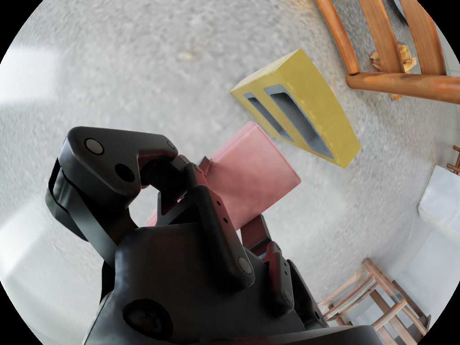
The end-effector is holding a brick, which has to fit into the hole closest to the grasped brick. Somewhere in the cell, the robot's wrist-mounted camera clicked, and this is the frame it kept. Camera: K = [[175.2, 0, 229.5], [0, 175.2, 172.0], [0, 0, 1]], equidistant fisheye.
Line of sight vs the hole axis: 70.2°

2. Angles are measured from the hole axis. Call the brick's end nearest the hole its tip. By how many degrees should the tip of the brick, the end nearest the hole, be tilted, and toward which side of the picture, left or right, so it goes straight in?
6.3° to the left

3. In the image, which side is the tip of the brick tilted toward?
Right
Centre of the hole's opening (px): [300, 123]
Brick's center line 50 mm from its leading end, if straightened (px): [233, 195]
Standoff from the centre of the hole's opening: 3.06 cm

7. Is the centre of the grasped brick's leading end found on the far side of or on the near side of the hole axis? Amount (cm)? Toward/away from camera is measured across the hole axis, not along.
Hard to tell from this view: probably between 0.80 cm to the near side and 0.30 cm to the far side. A closer look or another angle would help.
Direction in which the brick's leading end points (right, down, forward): [0.74, -0.63, -0.24]
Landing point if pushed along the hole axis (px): [303, 123]

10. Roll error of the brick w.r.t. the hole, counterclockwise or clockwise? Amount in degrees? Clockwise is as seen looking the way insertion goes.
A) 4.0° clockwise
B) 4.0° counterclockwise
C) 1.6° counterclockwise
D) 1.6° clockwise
B

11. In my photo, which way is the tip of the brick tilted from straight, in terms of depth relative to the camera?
Toward the camera

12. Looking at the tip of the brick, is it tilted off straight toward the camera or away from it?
Toward
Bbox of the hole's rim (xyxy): [269, 92, 329, 153]

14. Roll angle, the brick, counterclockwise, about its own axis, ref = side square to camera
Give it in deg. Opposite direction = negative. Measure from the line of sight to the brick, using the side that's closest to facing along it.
-23.3
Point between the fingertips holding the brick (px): [225, 194]

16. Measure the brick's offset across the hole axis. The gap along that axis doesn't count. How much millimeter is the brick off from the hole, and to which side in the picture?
1.5 mm to the right

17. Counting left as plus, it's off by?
-1.5 mm
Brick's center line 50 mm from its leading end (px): [230, 189]
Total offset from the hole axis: 0.44 cm
